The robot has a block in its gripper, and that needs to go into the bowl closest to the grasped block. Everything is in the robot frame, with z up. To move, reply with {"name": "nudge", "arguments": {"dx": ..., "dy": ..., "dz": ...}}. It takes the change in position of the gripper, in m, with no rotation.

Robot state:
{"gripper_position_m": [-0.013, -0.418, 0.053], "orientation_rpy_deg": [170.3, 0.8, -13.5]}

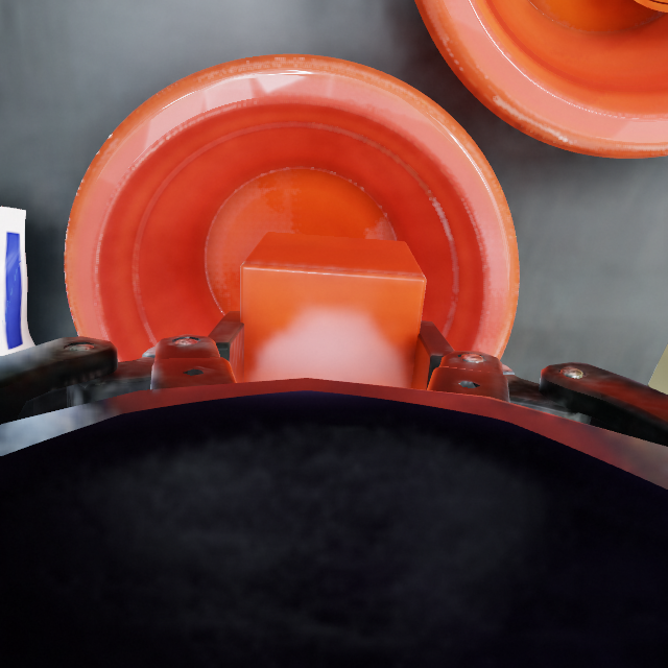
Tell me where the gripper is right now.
[-0.013, -0.418, 0.053]
